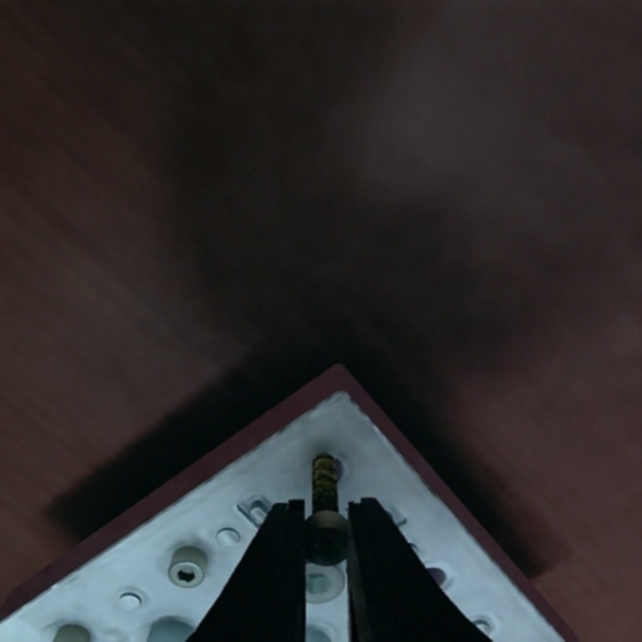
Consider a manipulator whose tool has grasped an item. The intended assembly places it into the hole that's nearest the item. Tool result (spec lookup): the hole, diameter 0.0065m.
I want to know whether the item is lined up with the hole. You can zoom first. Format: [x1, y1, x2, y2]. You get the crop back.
[210, 380, 430, 600]
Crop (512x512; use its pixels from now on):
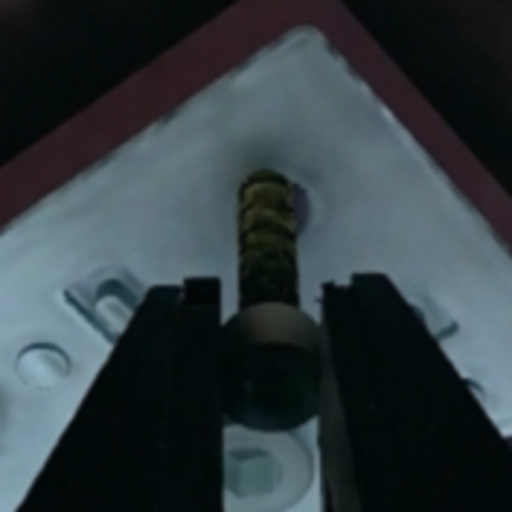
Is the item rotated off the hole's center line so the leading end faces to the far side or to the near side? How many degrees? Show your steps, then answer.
If it were straight, the item would be seen about 37° from end-on
It's seen about 35° from end-on
Its back end leans 37 - 35 = 2° to the near side, so its leading end points to the far side
=> Far side, 2°
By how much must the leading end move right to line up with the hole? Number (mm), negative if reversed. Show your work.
Leading end at x=264, y=185, hole at x=273, y=210
Gap along the axis ≈ 0.8 mm
Pushed straight in, it lands at x=264, y=180
Its miss has a component of 8.8 px left
Scale that way ≈ 11.15 px/mm
Offset = 8.8 / 11.15 = 0.8 mm
=> 0.8
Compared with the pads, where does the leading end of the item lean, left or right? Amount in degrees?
Left, 1°
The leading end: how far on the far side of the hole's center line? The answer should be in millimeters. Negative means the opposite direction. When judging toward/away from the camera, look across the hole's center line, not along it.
-3.4
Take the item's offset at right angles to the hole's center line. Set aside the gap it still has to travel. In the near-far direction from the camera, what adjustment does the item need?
Move it farther from the camera.
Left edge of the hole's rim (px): x=237, y=211
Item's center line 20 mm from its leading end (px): x=270, y=343
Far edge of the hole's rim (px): x=274, y=240
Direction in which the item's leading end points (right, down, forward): [-0.02, -0.35, 0.94]
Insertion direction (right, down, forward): [-0.01, -0.39, 0.92]
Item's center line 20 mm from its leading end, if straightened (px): x=267, y=353
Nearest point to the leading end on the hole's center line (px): x=274, y=216
